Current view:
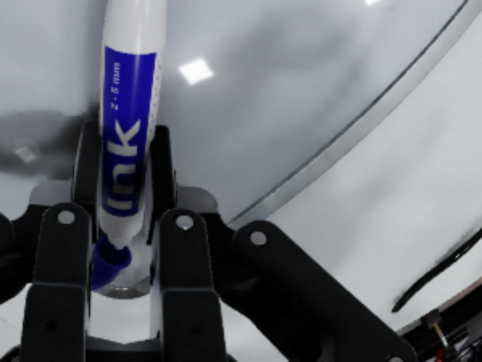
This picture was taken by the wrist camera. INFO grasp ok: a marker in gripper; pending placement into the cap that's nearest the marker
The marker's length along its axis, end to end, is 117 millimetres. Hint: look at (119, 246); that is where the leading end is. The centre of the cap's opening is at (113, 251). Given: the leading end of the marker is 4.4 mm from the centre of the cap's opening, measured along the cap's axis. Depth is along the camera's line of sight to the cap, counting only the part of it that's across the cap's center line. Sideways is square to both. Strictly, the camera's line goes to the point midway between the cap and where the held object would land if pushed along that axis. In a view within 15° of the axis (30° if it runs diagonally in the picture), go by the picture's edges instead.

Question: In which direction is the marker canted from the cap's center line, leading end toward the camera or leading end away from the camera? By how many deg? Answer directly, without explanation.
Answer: Away, 17°
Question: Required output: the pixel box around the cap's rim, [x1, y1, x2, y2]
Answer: [98, 238, 128, 265]
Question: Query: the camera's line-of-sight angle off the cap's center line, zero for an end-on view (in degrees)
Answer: 44°
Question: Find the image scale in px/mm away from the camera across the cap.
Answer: 1.6
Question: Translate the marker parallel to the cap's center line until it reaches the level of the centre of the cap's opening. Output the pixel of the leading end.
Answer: (114, 251)
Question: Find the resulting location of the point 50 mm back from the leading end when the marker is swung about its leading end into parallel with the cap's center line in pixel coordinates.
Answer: (182, 173)
